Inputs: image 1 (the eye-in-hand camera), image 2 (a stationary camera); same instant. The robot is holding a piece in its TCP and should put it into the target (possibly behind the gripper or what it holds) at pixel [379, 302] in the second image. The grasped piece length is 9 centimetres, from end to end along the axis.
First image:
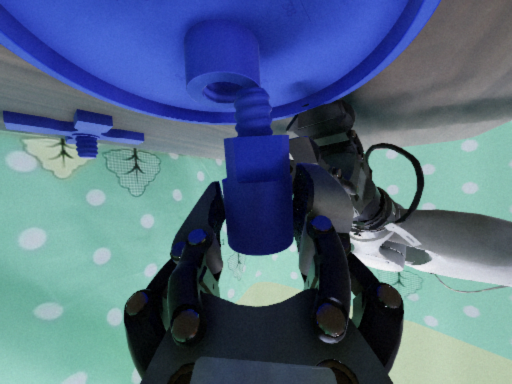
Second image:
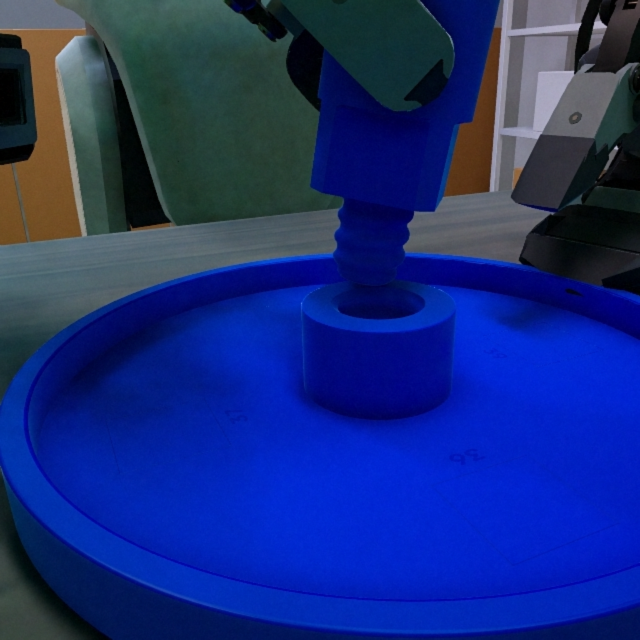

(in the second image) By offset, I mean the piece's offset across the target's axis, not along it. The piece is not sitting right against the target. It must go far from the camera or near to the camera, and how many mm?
Near to the camera, by 16.5 mm.
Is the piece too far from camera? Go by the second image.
Yes
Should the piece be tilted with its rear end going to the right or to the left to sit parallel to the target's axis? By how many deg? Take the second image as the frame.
left, 10°
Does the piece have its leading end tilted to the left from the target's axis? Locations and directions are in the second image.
yes
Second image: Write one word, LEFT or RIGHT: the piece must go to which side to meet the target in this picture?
RIGHT
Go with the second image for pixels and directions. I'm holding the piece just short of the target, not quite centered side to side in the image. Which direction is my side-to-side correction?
Rightward.
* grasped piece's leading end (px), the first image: (251, 91)
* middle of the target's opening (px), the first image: (225, 94)
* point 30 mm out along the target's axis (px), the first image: (227, 144)
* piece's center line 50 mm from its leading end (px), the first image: (256, 178)
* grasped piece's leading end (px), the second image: (365, 276)
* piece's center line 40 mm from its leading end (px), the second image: (389, 143)
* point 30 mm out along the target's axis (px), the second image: (380, 195)
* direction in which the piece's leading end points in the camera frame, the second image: [-0.14, 0.91, 0.38]
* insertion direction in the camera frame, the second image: [0.02, 0.93, 0.37]
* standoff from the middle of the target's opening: 2.1 mm
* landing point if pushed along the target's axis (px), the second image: (365, 283)
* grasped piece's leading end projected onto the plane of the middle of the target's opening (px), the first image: (251, 87)
